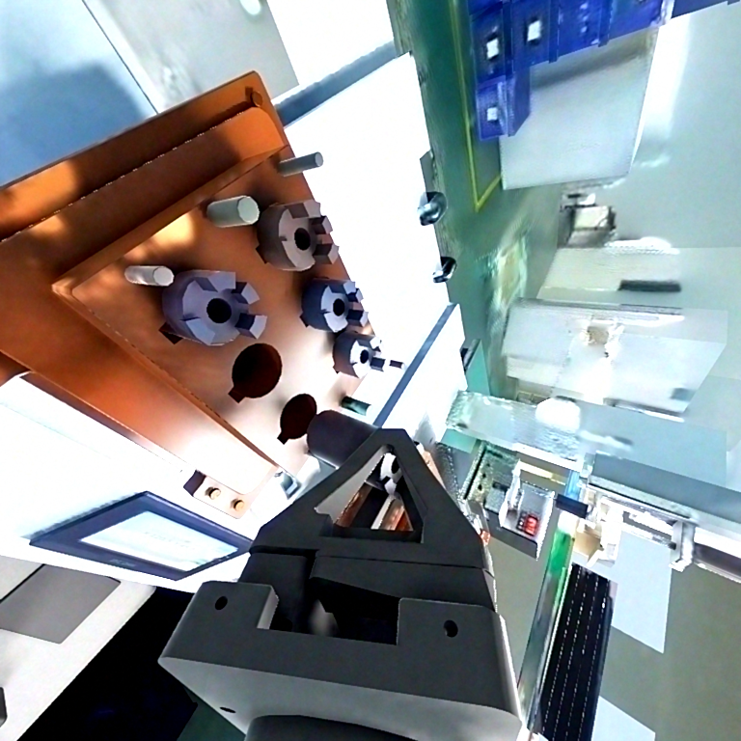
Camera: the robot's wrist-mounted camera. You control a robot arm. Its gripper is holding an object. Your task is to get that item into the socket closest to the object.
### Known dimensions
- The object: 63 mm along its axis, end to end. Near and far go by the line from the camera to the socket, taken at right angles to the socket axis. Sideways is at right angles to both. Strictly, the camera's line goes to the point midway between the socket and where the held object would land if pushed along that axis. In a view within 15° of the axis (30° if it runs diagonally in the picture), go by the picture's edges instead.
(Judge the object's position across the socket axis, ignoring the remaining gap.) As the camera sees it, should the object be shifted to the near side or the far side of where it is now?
the near side
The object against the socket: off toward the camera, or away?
away
